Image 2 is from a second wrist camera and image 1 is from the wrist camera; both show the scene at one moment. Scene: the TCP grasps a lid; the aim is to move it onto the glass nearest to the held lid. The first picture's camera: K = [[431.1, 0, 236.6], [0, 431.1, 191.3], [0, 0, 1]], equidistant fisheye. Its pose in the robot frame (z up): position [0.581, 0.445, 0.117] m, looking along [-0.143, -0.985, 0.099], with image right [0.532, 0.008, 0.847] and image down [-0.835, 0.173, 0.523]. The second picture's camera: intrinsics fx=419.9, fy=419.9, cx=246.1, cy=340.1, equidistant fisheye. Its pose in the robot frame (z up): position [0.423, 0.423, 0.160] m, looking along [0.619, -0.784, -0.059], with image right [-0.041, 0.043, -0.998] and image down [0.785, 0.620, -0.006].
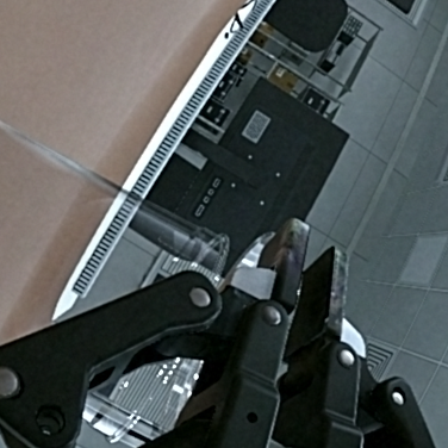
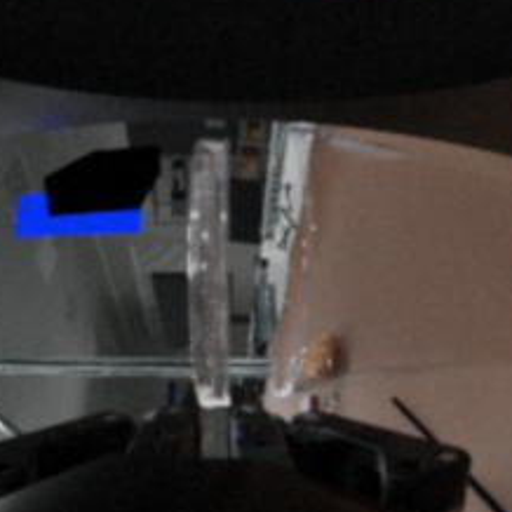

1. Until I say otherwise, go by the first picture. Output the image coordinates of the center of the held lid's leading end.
[212, 335]

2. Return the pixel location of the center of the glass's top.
[167, 338]

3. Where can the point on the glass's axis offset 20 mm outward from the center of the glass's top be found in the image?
[209, 360]

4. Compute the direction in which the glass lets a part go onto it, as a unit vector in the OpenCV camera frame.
[-0.85, -0.52, -0.10]

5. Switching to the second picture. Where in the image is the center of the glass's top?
[276, 259]

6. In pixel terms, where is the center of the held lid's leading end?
[230, 271]

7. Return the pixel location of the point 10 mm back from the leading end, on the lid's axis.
[203, 272]

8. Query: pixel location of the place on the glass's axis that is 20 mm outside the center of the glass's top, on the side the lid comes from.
[221, 258]

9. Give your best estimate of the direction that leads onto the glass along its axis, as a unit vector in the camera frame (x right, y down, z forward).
[1.00, 0.01, 0.06]

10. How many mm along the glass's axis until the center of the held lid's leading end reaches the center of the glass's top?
16 mm

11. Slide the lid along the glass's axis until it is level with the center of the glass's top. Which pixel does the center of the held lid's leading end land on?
[273, 272]

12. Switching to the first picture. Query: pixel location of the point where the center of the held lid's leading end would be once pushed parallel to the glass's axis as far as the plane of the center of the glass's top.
[178, 316]

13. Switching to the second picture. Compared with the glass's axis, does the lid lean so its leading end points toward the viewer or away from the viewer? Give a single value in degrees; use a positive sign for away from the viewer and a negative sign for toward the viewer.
-0.8

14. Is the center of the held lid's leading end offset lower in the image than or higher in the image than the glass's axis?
Lower

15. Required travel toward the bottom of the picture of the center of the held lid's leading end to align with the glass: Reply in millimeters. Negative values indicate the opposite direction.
-5

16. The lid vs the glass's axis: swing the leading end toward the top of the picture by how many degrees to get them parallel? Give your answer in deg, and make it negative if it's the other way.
-1.5

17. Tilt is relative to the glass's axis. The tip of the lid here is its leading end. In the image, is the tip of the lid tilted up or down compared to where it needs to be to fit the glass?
up

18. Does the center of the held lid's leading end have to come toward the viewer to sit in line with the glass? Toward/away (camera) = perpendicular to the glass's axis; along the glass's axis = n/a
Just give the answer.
Yes

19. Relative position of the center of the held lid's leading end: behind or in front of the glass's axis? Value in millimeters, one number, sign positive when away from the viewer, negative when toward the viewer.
9

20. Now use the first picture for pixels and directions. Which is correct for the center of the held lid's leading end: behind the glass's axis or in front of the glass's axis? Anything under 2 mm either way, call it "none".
none
